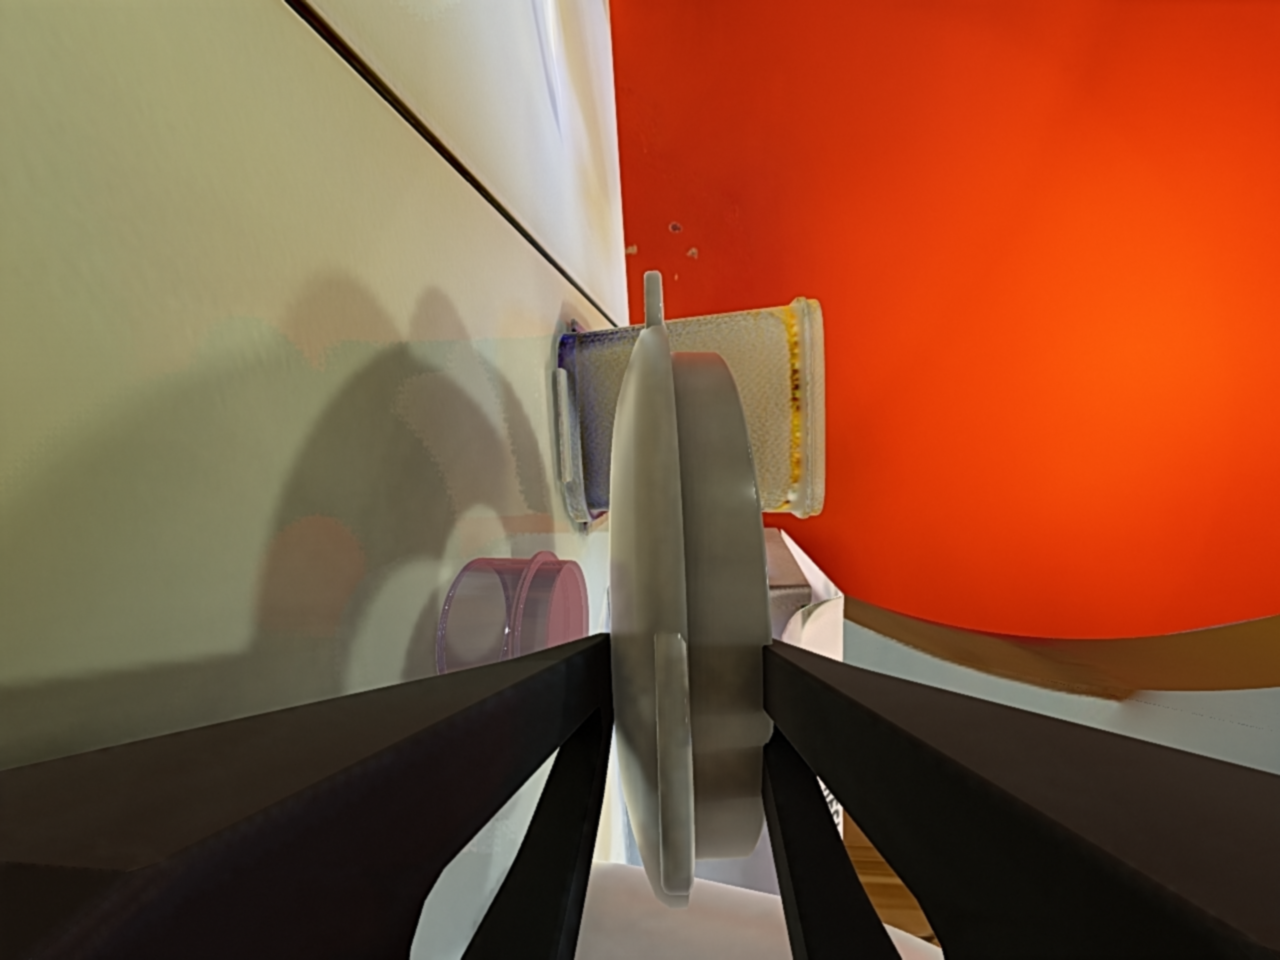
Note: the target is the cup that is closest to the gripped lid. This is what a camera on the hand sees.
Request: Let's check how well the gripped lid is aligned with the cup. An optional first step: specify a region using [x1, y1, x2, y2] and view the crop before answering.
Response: [220, 270, 910, 960]
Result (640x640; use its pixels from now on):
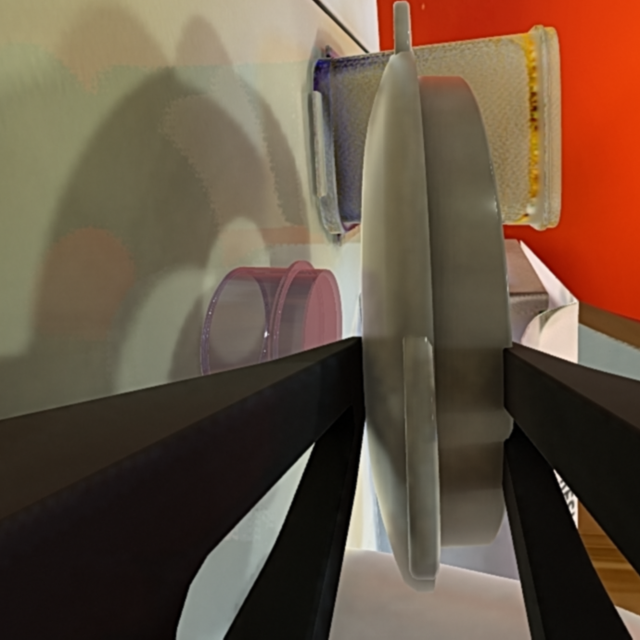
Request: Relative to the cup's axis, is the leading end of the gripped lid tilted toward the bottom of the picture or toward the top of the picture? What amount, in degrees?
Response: Down, 1°
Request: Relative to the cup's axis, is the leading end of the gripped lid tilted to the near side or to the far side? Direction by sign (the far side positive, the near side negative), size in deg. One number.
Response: -7
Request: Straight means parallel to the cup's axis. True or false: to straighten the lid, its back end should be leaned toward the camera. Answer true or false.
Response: true
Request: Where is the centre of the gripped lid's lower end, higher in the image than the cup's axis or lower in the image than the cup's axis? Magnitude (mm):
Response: Higher, 14.4 mm
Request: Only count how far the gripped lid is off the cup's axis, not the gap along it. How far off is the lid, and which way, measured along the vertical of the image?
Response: 14.4 mm toward the top
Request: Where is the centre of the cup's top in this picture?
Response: [326, 334]
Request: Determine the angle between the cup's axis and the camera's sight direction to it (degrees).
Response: 74°
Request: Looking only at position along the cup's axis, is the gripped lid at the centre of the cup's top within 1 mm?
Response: No
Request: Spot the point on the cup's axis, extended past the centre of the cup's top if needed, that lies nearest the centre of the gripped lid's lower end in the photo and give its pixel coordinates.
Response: [376, 334]
